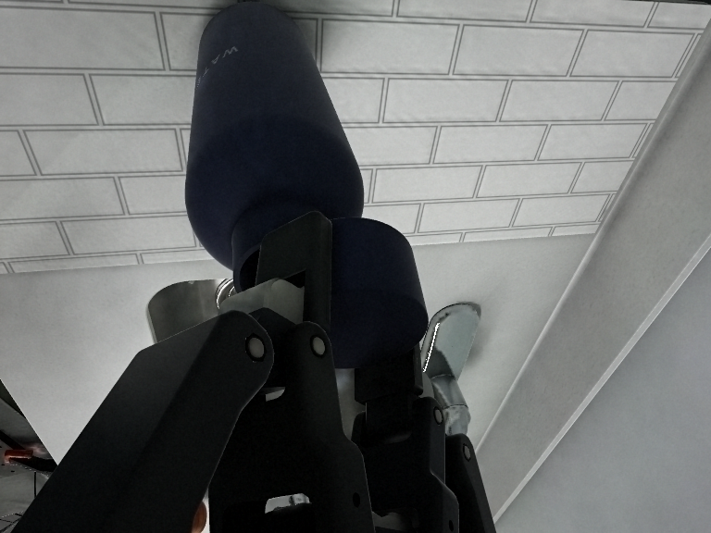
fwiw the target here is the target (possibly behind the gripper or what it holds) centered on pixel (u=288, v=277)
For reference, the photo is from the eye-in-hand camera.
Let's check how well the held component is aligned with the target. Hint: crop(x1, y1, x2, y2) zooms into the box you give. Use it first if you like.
crop(160, 110, 490, 440)
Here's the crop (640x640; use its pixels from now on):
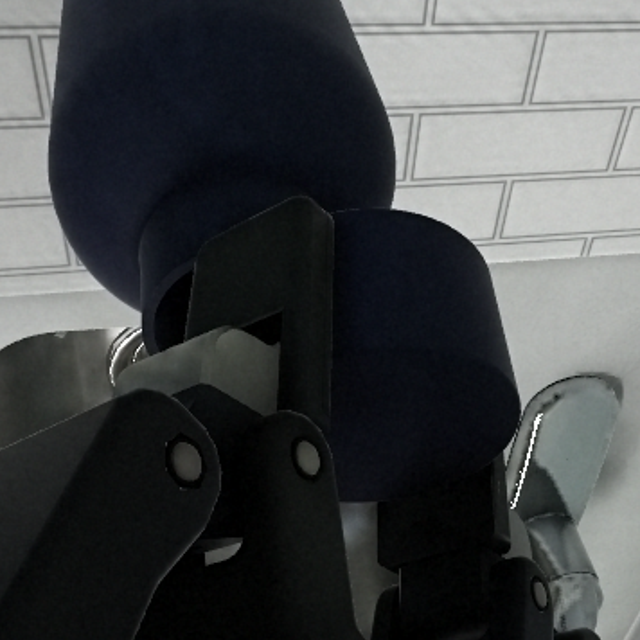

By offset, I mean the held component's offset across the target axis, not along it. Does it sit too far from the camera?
No.

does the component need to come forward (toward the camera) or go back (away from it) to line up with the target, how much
back, 8.1 mm

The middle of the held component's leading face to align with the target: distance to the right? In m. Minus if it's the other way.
-0.0198

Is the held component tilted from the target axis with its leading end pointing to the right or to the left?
right

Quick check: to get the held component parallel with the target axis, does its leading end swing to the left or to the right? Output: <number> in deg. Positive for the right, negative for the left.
-7

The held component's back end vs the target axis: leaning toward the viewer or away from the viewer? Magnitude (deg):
away, 7°

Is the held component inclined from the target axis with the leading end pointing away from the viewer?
no

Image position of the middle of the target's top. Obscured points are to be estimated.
(249, 325)

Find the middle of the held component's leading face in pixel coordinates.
(362, 299)

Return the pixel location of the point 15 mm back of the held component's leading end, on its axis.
(371, 373)

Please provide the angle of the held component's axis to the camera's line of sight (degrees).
50°

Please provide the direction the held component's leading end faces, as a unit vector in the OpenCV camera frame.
[-0.10, -0.76, 0.64]

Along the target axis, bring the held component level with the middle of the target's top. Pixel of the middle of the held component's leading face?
(353, 267)

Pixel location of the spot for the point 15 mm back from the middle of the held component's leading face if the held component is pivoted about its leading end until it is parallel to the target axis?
(381, 364)
